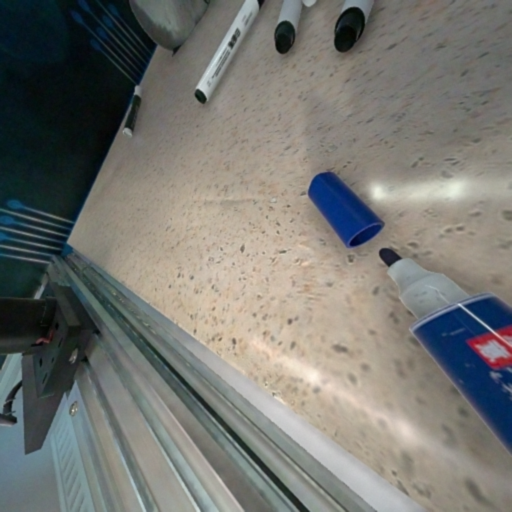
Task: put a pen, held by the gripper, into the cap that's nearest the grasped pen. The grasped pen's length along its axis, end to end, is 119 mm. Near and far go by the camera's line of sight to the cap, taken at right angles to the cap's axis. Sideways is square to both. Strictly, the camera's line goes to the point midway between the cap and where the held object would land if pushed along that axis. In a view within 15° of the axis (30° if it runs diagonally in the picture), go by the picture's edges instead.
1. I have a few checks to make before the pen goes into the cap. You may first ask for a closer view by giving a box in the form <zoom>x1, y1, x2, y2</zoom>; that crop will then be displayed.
<zoom>300, 170, 480, 350</zoom>
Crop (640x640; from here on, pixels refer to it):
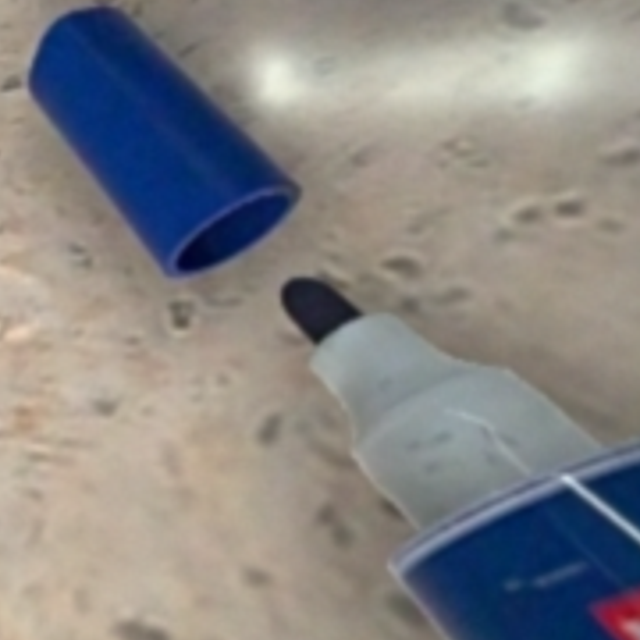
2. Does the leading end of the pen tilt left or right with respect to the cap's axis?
left
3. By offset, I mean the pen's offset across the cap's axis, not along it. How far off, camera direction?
5 mm too close to the camera.
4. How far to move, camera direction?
5 mm away from the camera.
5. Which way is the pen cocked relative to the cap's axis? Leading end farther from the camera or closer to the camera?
farther
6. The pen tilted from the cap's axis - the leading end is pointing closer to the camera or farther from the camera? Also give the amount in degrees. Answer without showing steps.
farther, 13 degrees
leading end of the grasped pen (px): (289, 281)
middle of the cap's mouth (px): (231, 235)
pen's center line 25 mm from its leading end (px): (540, 525)
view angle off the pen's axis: 63 degrees
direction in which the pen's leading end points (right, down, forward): [-0.21, -0.70, 0.68]
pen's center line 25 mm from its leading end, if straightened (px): (515, 537)
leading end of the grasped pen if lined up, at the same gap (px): (285, 298)
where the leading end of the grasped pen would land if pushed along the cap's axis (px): (230, 215)
